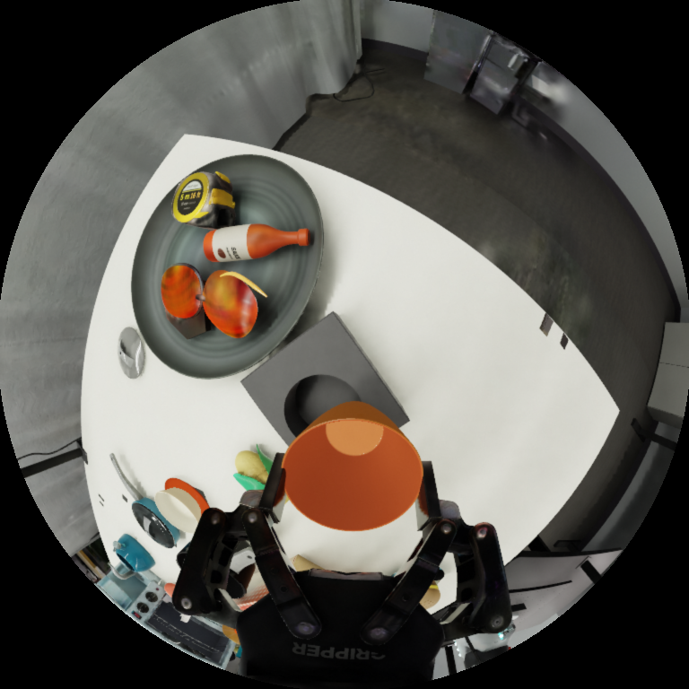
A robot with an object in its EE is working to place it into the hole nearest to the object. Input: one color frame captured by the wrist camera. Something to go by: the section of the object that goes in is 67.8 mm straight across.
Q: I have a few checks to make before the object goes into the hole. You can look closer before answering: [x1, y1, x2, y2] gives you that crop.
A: [230, 290, 480, 540]
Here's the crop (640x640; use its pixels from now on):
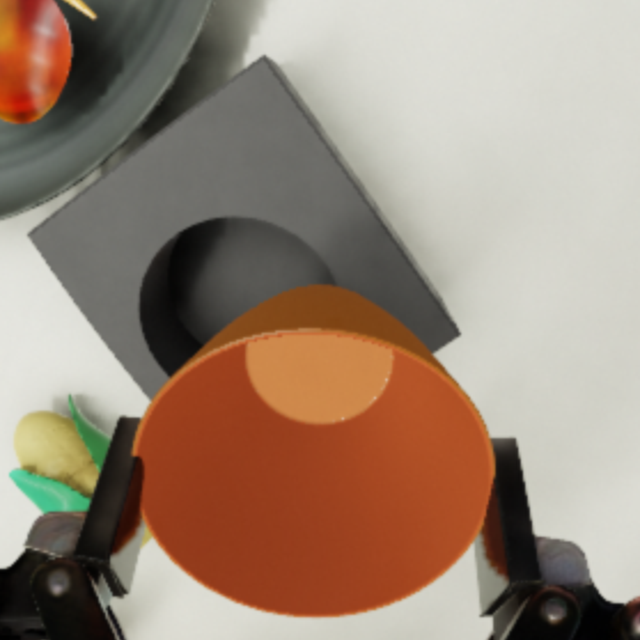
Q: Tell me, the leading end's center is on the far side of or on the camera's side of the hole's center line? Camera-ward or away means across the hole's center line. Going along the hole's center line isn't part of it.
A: Far side
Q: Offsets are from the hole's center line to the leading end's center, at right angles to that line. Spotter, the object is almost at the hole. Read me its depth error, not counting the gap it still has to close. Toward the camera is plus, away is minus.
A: -6.4 mm
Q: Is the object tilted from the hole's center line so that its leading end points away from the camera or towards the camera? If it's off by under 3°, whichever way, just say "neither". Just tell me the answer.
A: neither
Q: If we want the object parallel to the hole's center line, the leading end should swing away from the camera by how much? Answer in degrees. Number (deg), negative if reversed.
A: -2
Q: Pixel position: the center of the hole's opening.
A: (238, 318)
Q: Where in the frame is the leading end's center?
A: (319, 357)
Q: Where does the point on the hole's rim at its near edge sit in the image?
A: (258, 219)
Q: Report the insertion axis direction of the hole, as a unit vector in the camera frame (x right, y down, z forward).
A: [0.06, -0.07, 1.00]
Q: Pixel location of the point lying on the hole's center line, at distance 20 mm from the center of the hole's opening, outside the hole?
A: (229, 341)
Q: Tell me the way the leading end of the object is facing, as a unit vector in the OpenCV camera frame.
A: [0.06, -0.04, 1.00]
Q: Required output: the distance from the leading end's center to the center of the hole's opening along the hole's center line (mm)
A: 3.1 mm
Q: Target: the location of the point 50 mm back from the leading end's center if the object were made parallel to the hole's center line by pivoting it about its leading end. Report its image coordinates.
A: (315, 436)
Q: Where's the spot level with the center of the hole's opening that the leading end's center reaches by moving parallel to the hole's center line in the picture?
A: (319, 354)
